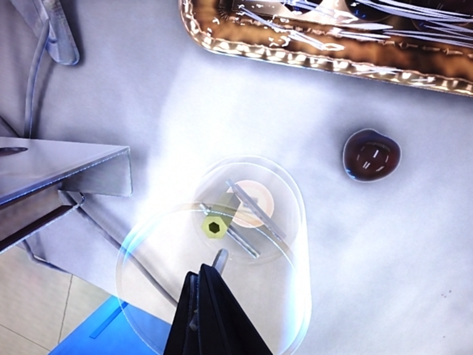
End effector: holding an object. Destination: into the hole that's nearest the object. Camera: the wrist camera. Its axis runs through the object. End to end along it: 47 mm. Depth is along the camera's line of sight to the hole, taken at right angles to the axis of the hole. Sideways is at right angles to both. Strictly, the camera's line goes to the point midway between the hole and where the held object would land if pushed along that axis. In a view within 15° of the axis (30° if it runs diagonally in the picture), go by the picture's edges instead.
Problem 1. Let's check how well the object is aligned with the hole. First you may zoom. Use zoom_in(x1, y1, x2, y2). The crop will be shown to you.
zoom_in(180, 190, 280, 290)
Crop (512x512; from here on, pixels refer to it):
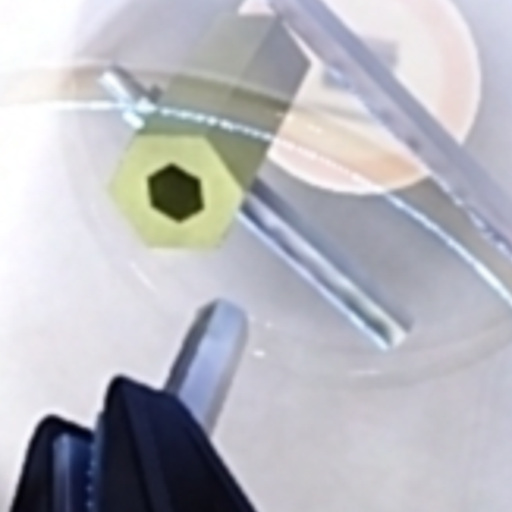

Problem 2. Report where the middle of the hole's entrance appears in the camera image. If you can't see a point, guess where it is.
(175, 193)

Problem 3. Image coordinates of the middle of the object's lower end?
(223, 322)

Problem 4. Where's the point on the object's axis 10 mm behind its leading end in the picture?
(198, 382)

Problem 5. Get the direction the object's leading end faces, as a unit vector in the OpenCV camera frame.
[0.19, -0.32, 0.93]

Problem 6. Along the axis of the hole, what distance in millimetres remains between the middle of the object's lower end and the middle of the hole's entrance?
10.8 mm

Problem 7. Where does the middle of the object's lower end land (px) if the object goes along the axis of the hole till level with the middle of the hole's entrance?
(249, 266)

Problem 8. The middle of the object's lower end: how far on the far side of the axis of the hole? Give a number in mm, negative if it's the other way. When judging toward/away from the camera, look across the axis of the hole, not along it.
+3.6

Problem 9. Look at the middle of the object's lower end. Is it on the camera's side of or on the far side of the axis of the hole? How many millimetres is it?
3.6 mm to the far side
